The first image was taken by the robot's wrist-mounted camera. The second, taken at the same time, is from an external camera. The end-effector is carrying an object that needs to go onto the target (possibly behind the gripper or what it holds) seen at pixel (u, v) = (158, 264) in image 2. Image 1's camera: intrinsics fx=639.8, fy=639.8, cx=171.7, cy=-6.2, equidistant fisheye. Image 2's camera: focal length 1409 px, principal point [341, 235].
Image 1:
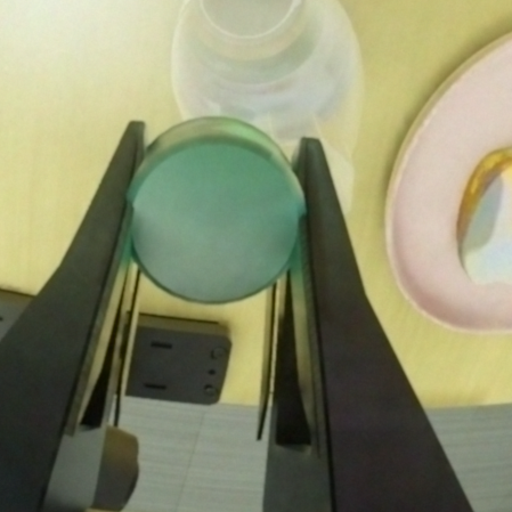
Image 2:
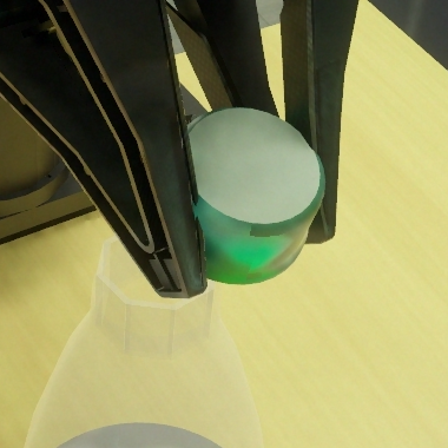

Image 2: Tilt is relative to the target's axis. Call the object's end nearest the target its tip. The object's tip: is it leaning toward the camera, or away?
away
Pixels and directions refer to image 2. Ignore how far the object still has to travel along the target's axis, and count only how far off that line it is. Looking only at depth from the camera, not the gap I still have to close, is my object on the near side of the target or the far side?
It's on the far side.
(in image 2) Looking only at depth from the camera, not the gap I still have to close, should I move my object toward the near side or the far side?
Toward the near side.
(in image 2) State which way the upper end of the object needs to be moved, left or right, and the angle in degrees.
Left, 9.0 degrees
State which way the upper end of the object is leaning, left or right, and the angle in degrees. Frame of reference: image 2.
Right, 9.0 degrees
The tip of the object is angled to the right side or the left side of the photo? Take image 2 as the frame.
It is angled to the left side.
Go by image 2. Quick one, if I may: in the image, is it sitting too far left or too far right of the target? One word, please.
right
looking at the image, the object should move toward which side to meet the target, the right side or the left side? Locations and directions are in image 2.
the left side
